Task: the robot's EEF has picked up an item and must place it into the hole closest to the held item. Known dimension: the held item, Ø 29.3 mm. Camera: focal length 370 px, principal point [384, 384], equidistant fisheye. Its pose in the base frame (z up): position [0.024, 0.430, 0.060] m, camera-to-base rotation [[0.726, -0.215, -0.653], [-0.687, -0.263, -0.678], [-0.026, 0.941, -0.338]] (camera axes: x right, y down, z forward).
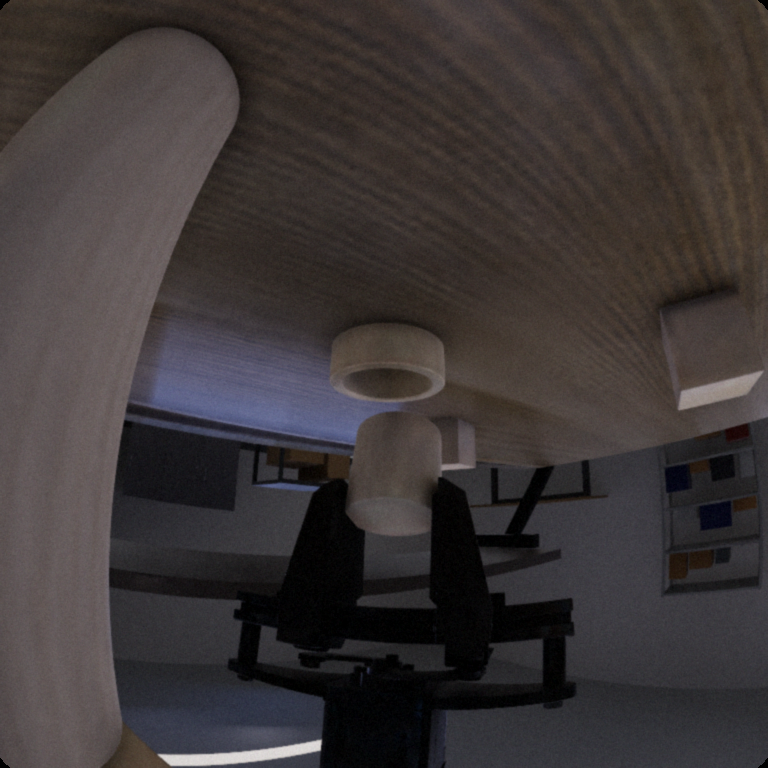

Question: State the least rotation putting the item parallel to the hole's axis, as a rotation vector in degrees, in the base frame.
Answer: [20, -14, 0]
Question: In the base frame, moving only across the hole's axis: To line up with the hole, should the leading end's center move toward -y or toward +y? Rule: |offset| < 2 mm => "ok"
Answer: +y
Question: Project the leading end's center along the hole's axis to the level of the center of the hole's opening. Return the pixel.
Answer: [399, 386]
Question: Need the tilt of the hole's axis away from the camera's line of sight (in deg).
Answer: 71
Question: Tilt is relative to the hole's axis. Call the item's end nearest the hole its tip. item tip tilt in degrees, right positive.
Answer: 3
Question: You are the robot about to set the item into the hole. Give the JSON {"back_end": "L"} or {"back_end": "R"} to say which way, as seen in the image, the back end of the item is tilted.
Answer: {"back_end": "L"}
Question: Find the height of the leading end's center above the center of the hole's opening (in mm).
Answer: 19.0
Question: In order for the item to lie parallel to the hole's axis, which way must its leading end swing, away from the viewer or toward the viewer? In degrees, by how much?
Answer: 24° toward
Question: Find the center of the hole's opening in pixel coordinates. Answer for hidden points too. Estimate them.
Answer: [387, 386]
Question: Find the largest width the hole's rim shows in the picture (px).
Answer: 90
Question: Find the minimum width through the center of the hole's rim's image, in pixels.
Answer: 31
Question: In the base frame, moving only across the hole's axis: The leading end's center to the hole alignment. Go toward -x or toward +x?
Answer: -x
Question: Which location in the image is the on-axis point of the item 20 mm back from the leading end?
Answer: [395, 488]
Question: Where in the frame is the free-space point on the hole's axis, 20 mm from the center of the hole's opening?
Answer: [385, 440]
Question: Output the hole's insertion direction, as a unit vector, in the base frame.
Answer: [0.00, 0.00, -1.00]
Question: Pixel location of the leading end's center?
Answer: [399, 437]
